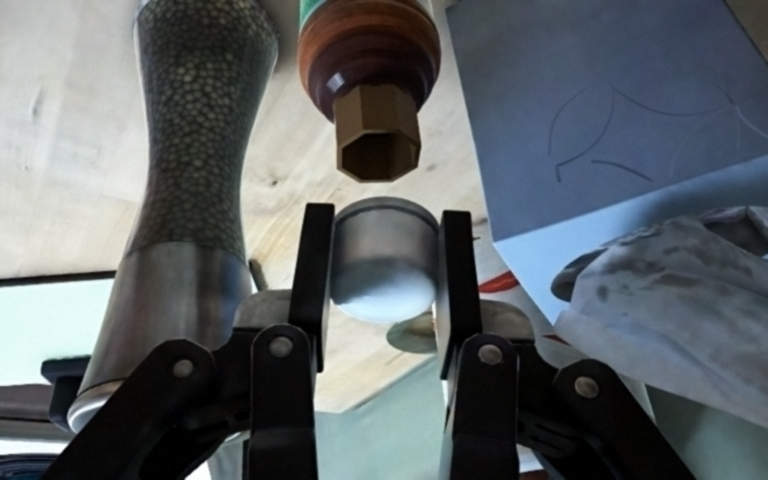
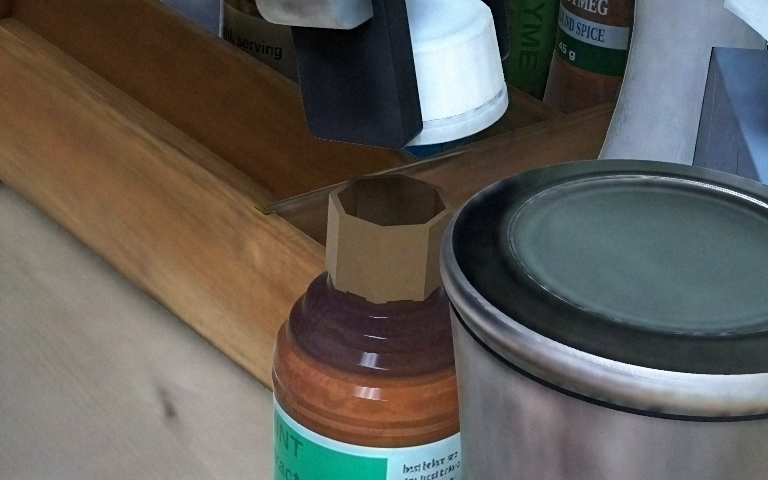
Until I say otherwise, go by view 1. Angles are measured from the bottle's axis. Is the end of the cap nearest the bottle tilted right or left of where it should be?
right
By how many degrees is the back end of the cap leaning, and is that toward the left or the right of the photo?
5°, toward the left.
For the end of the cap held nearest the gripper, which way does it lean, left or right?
left
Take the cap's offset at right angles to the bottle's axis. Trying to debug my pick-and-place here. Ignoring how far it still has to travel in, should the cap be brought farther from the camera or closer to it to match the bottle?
Closer
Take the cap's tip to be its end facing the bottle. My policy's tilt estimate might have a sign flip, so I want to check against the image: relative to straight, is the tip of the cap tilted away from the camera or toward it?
The tip is tilted away from the camera.
